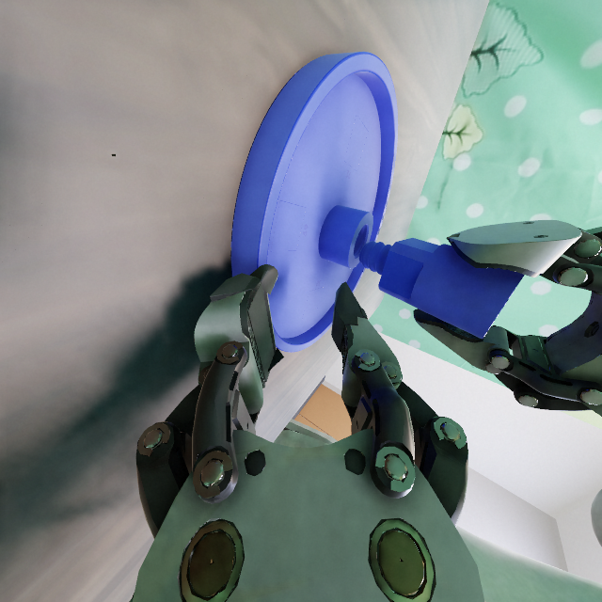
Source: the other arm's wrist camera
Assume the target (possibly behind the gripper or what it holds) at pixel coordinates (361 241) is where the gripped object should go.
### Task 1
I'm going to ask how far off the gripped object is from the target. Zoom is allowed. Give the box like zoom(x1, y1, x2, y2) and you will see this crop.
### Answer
zoom(300, 180, 440, 320)
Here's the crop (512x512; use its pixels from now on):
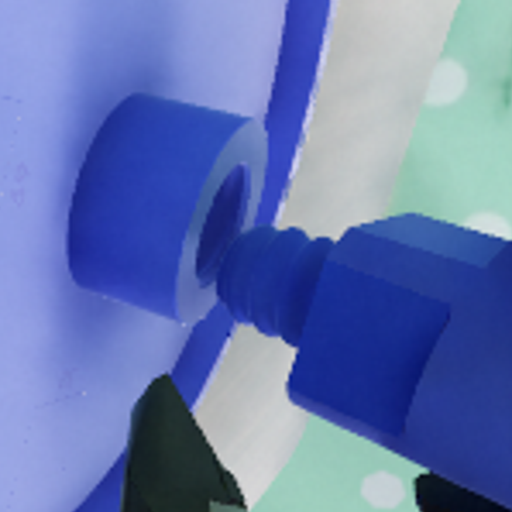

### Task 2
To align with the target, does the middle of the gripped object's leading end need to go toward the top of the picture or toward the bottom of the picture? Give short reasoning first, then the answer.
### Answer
Leading end at (239, 265), target at (223, 226)
Gap along the axis ≈ 5.4 mm
Pushed straight in, it lands at (215, 258)
Its miss has a component of 32.7 px toward the bottom of the picture
Scale that way ≈ 4.93 px/mm
Offset = 32.7 / 4.93 = 6.6 mm
Final answer: up

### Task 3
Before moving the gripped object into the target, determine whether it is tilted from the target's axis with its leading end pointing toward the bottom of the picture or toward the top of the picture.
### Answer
up

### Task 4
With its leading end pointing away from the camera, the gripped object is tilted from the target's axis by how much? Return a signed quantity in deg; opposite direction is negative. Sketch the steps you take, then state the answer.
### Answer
If it were straight, the gripped object would be seen about 75° from end-on
It's seen about 62° from end-on
Its rear end leans 75 - 62 = 13° nearer to the camera, so its leading end points further from the camera
Final answer: 13
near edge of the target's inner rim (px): (205, 220)
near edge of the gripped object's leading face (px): (218, 259)
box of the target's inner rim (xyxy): [195, 164, 249, 286]
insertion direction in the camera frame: [-0.82, -0.38, 0.42]
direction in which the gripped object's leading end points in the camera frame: [-0.67, -0.44, 0.60]
